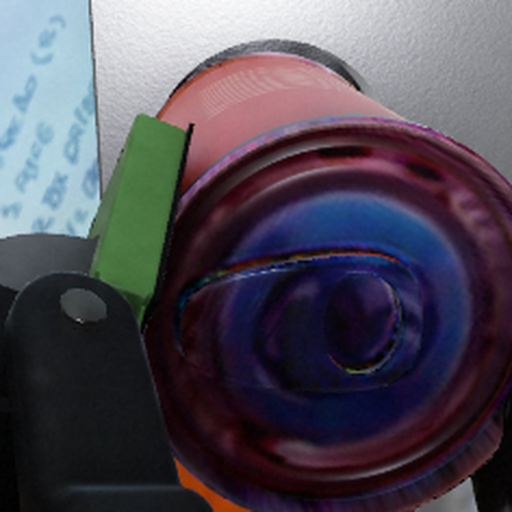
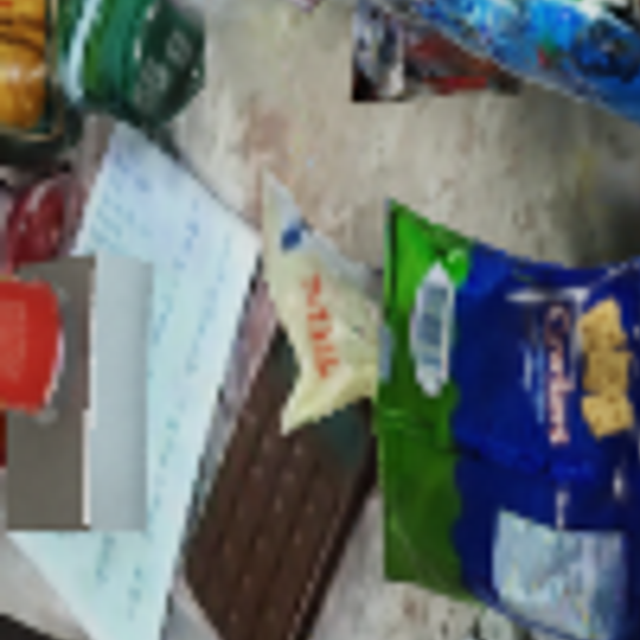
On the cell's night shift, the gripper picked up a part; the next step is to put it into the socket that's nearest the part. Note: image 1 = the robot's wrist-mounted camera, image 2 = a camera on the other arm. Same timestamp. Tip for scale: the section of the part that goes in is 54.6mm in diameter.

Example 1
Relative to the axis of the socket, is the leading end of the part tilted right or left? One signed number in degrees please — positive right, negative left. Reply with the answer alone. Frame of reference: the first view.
-1

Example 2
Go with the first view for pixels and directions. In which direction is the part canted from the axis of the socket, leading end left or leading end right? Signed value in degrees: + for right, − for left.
-1

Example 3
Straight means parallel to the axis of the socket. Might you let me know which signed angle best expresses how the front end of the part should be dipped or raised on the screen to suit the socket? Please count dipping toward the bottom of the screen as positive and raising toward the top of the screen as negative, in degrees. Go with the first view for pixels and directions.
+2°

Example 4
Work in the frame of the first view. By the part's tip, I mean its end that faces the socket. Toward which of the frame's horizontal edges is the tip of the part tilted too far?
Toward the top edge

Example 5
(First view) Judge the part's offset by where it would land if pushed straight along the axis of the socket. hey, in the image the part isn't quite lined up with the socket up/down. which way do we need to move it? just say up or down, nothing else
up

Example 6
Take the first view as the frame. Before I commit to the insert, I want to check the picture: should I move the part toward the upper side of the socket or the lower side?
Move it toward the upper side in the picture.

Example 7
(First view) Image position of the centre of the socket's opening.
[273, 162]

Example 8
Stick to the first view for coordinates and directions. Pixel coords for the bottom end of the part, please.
[264, 174]

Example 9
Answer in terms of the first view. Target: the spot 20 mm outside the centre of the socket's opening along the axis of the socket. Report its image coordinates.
[285, 179]

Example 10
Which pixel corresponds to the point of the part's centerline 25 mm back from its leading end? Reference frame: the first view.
[281, 203]

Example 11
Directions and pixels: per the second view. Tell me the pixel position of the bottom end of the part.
[37, 347]

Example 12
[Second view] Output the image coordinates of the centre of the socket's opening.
[49, 354]

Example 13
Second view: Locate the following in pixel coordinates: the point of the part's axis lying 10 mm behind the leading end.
[20, 344]

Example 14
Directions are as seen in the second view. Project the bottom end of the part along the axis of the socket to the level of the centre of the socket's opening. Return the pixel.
[47, 348]

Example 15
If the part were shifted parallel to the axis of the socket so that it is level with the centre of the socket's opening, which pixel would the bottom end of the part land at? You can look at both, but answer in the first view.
[262, 169]

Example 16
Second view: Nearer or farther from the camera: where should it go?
nearer
